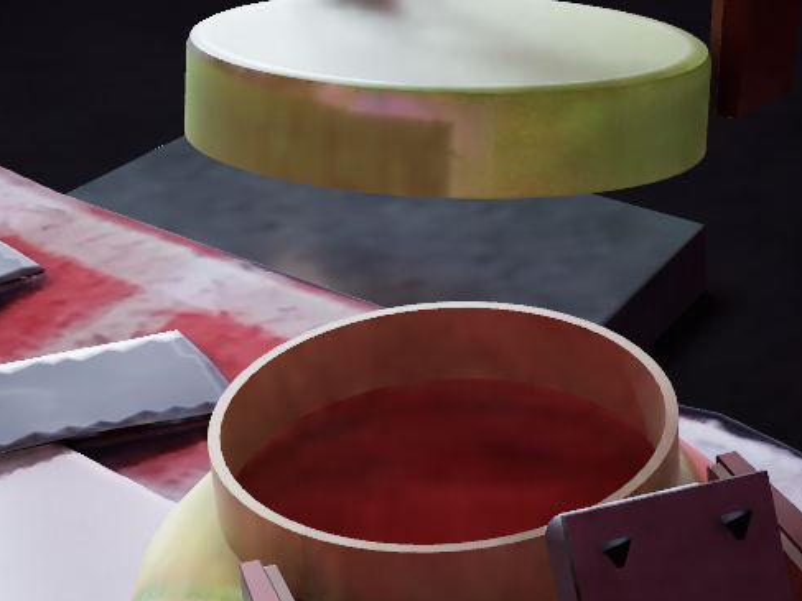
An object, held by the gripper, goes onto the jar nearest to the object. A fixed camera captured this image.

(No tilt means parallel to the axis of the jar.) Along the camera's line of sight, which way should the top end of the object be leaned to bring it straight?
Toward the camera

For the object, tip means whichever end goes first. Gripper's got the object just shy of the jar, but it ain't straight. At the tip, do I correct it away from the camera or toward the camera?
Away

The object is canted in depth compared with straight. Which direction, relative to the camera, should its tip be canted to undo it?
Away from the camera

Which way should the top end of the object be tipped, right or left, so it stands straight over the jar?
It should be tipped left.

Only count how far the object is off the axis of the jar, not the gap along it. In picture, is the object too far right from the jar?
Yes

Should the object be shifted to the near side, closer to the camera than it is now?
Yes
